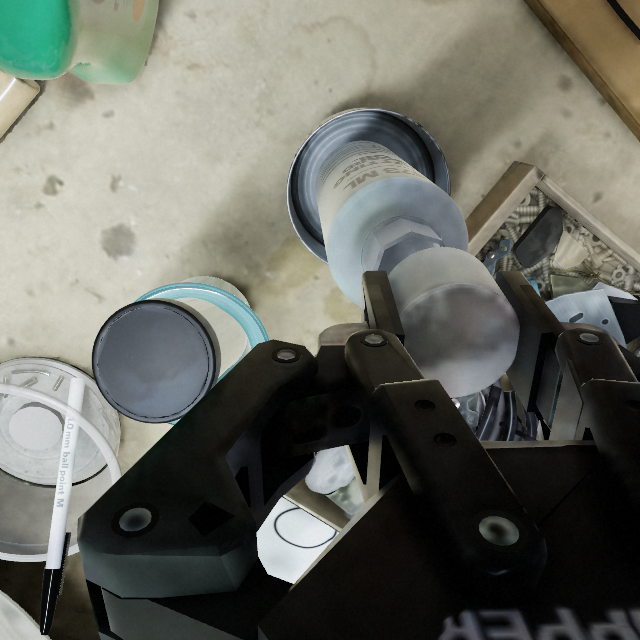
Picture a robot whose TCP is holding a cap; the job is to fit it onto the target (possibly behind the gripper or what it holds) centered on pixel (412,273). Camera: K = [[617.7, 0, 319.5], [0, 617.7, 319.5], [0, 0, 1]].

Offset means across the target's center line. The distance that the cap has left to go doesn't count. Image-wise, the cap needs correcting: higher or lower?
Higher
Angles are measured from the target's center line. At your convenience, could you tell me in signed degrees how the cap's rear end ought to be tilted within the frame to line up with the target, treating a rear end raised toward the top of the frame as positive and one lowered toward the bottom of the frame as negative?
+6°
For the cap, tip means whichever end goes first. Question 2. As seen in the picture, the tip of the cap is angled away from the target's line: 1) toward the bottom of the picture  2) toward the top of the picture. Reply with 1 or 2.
2
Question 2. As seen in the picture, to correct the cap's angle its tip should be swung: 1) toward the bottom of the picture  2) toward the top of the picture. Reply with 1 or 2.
1
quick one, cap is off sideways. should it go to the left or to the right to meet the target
to the left
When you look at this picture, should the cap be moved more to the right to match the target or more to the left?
left
